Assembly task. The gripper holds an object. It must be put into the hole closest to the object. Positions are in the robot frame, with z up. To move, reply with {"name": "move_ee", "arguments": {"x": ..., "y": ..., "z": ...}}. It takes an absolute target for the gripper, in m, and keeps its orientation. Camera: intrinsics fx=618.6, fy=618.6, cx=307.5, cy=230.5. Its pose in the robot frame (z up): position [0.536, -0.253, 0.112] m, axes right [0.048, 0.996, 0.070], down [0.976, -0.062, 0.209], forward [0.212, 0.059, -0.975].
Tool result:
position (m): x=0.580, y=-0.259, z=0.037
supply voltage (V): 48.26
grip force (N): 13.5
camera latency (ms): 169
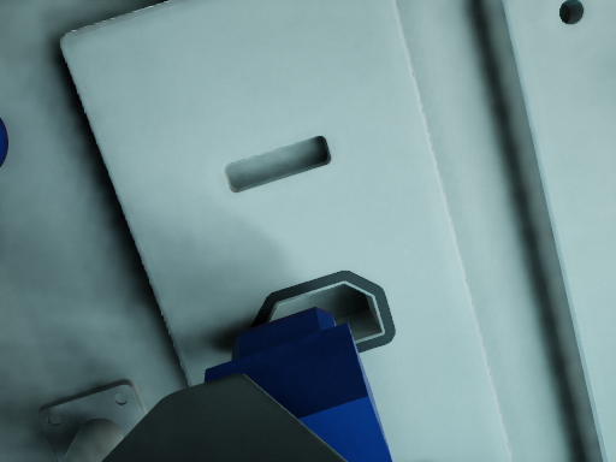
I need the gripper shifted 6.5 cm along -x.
{"name": "move_ee", "arguments": {"x": 0.515, "y": -0.259, "z": 0.037}}
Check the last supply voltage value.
48.26 V
